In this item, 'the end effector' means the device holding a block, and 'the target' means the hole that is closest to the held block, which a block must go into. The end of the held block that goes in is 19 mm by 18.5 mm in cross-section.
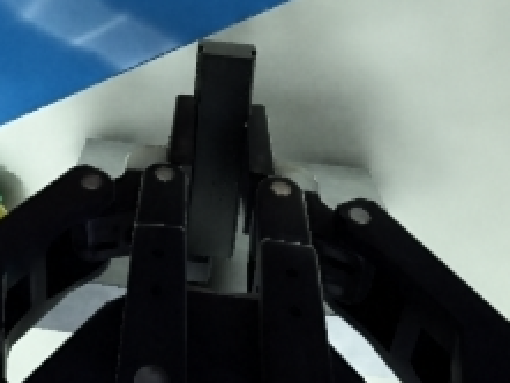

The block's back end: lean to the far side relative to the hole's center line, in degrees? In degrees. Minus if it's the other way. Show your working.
If it were straight, the block would be seen about 52° from end-on
It's seen about 55° from end-on
Its back end leans 55 - 52 = 3° to the far side, so its leading end points to the near side
=> 3

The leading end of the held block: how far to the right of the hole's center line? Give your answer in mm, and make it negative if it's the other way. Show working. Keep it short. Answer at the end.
Leading end at x=206, y=240, hole at x=179, y=256
Gap along the axis ≈ 5.8 mm
Pushed straight in, it lands at x=205, y=255
Its miss has a component of 25.2 px right
Scale that way ≈ 2.98 px/mm
Offset = 25.2 / 2.98 = 8.5 mm
=> 8.5

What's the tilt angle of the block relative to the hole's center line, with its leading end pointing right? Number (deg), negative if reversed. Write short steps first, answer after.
Leading end at x=206, y=240
50 mm back along its center line: x=220, y=101
If it were straight, that would be at x=220, y=105
The difference has a component of 0.6 px right
At about 3.18 px/mm, that's 0.6 / 3.18 = 0.2 mm
Its back end leans asin(0.2 / 50) = 0° that way
=> 0

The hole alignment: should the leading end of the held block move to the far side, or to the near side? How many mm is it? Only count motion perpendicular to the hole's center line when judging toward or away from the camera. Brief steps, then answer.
Leading end at x=206, y=240, hole at x=179, y=256
Gap along the axis ≈ 5.8 mm
Pushed straight in, it lands at x=205, y=255
Its miss has a component of 4.9 px to the far side
Scale that way ≈ 2.06 px/mm
Offset = 4.9 / 2.06 = 2.4 mm
=> Near side, 2.4 mm

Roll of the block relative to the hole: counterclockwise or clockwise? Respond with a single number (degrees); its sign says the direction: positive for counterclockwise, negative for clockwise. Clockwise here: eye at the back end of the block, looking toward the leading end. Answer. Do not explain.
-2

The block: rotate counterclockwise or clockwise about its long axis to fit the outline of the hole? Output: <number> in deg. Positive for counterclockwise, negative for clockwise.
2

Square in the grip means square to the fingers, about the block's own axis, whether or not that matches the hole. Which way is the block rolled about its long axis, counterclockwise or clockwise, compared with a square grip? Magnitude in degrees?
Clockwise, 1°
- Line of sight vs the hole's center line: 50°
